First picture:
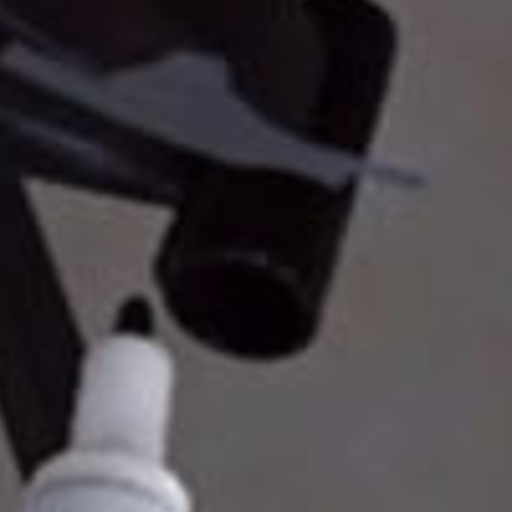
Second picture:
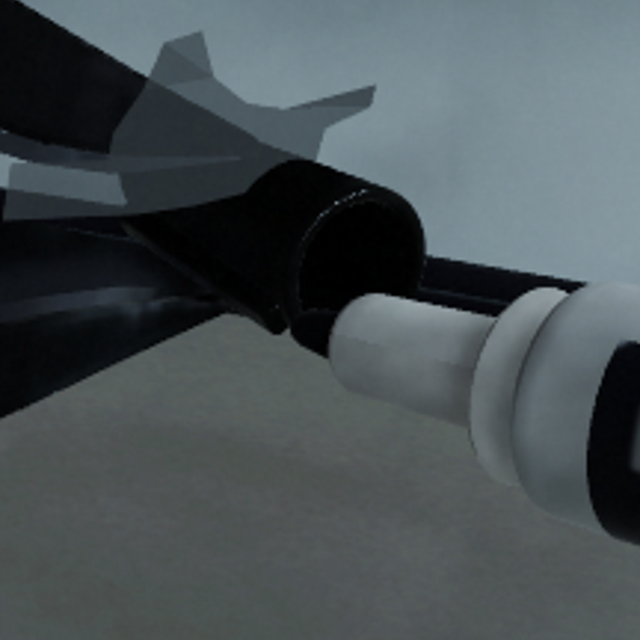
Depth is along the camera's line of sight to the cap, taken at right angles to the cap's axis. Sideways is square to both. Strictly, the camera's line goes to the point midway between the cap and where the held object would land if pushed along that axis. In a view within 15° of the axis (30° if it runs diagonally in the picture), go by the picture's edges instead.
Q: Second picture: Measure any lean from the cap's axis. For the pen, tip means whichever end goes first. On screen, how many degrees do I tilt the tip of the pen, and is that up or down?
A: 12°, up
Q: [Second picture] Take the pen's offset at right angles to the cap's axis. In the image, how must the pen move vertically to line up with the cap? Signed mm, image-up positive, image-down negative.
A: +6.3 mm
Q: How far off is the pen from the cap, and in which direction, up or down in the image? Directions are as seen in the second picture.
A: 6.3 mm down
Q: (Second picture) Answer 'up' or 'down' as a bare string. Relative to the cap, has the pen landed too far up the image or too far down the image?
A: down
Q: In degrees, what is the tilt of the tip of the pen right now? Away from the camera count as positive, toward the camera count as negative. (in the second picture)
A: -2°
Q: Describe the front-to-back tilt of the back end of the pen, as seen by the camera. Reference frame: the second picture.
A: Leaning away from the camera
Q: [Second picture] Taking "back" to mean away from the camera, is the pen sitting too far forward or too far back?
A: too far forward
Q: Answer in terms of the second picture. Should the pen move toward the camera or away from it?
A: away
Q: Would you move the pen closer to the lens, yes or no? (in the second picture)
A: No
